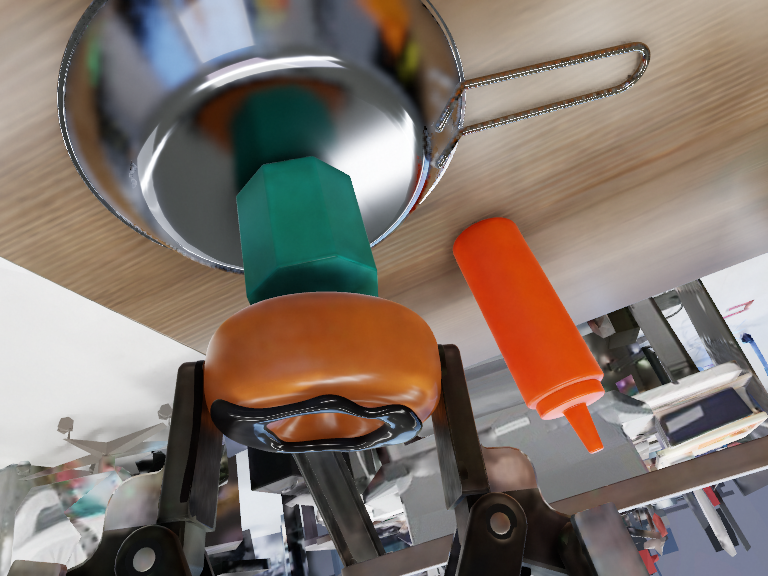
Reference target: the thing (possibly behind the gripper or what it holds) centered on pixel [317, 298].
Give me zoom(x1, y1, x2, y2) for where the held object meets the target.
zoom(130, 150, 460, 480)
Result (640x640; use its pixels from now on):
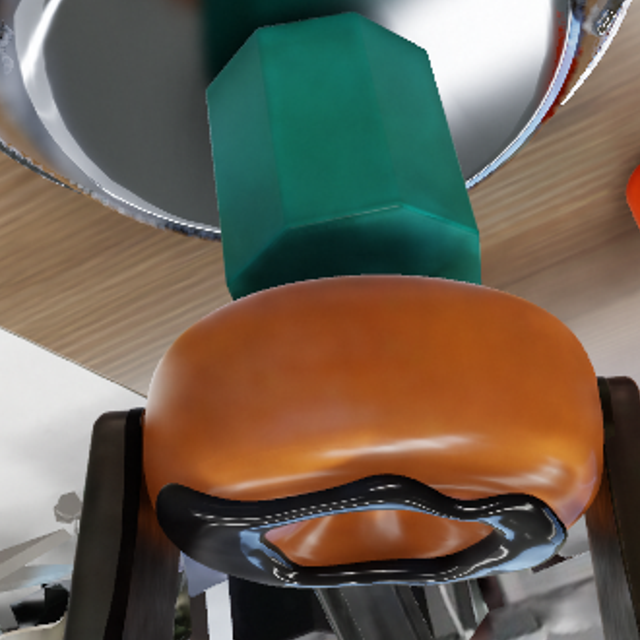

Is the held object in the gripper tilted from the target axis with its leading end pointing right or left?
Right

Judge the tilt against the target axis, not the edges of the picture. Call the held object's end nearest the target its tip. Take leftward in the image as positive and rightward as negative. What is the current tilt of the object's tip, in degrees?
-8°

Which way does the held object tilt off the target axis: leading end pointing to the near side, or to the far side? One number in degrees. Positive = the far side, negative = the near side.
-1

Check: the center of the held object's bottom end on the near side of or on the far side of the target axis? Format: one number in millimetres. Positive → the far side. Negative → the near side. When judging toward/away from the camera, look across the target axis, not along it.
0

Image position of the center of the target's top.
(363, 288)

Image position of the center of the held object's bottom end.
(376, 362)

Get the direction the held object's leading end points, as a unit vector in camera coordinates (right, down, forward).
[-0.10, -0.84, 0.53]

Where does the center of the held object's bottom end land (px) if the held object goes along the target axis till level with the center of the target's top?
(361, 289)

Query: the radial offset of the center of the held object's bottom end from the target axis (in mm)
0
